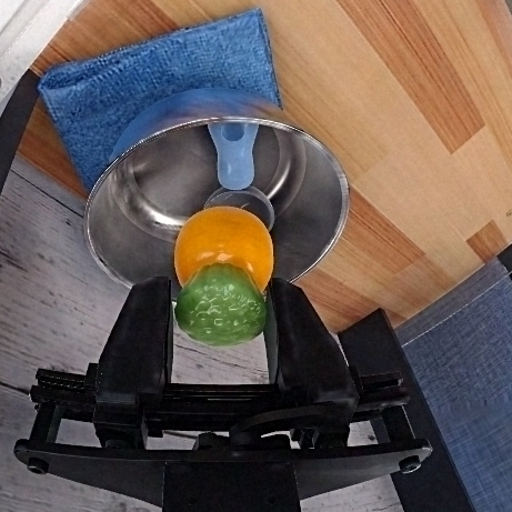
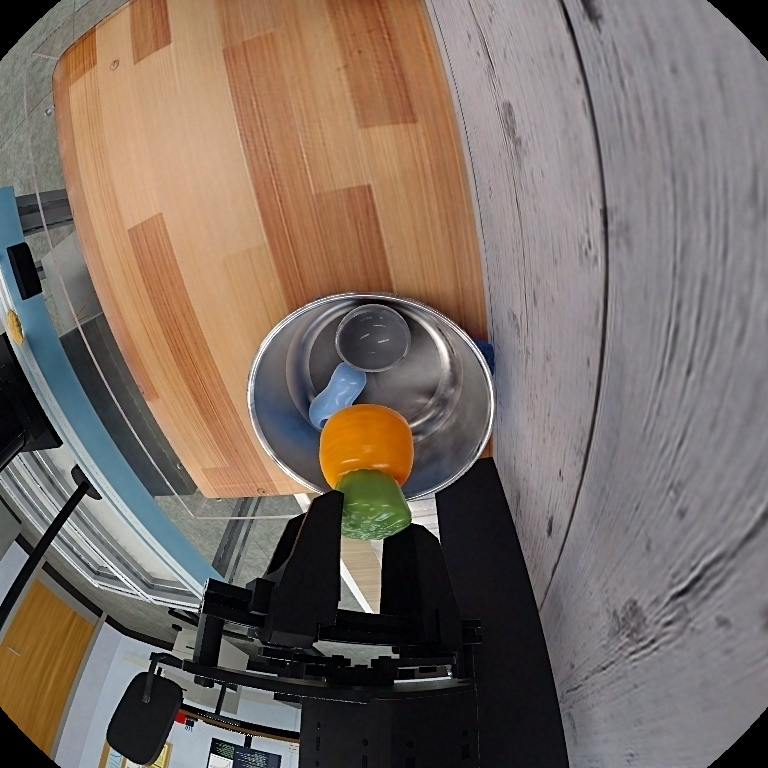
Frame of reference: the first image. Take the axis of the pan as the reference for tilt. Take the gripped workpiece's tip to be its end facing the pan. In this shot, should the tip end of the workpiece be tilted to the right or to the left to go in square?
It should be tilted to the left.
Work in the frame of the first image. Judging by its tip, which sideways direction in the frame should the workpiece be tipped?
Left
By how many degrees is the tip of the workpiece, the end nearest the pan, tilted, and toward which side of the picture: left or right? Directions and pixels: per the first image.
7.8° to the right
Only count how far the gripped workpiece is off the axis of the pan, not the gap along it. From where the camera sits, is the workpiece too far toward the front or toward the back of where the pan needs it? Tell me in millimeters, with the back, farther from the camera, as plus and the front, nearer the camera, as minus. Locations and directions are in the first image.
-1.0 mm
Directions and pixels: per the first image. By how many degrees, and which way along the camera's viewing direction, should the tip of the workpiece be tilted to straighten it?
11.3° toward the camera
